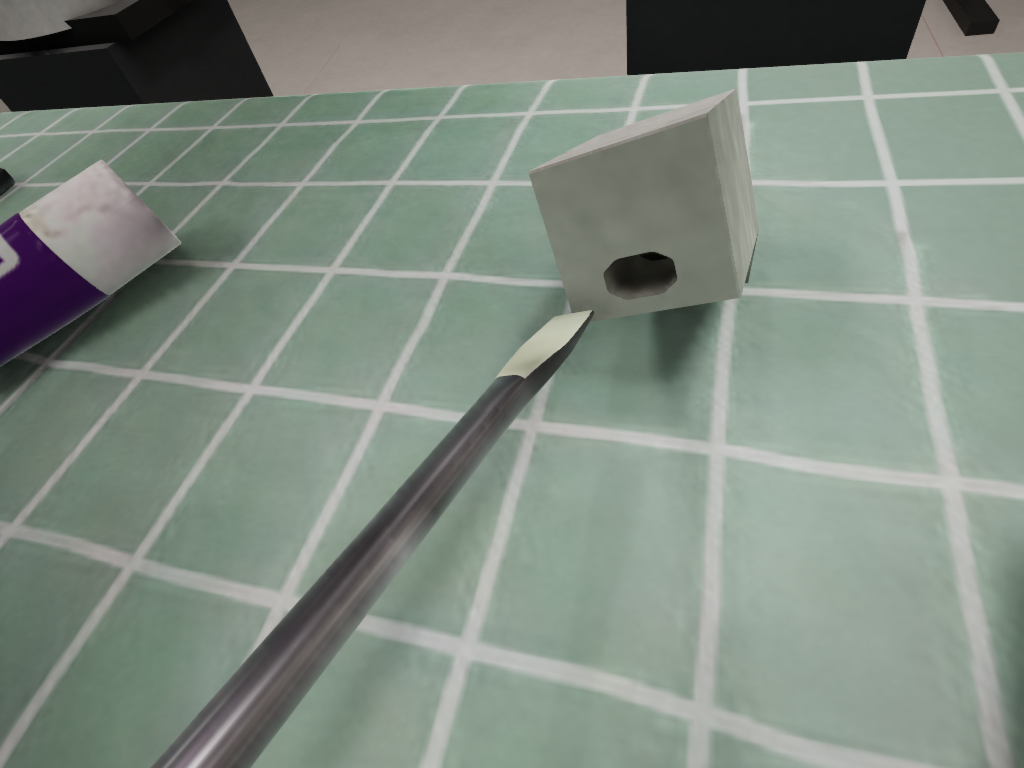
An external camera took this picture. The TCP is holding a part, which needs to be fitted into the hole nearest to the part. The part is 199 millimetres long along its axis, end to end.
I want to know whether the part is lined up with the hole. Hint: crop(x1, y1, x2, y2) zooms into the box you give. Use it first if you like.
crop(380, 170, 670, 460)
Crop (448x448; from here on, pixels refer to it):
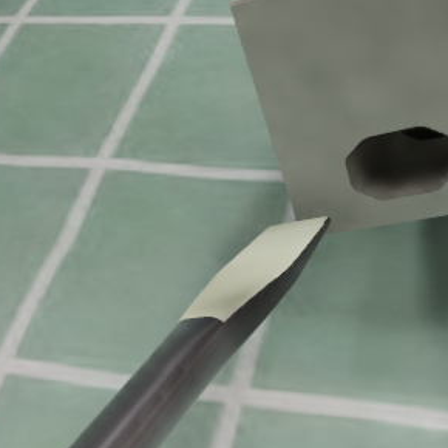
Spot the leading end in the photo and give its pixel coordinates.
[299, 224]
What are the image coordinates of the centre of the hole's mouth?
[400, 164]
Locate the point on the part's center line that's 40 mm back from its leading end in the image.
[131, 428]
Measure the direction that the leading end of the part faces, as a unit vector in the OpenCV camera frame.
[0.42, -0.50, 0.75]
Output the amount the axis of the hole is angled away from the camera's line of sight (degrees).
24 deg
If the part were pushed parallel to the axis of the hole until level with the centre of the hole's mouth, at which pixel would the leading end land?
[325, 192]
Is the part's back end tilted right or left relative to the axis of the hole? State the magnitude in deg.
left, 1 deg
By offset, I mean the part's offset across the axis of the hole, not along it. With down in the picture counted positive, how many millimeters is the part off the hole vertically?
5 mm
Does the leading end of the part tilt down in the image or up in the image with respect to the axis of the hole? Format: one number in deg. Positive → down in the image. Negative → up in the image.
-1
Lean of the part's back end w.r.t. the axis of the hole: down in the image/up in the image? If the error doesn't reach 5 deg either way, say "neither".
neither
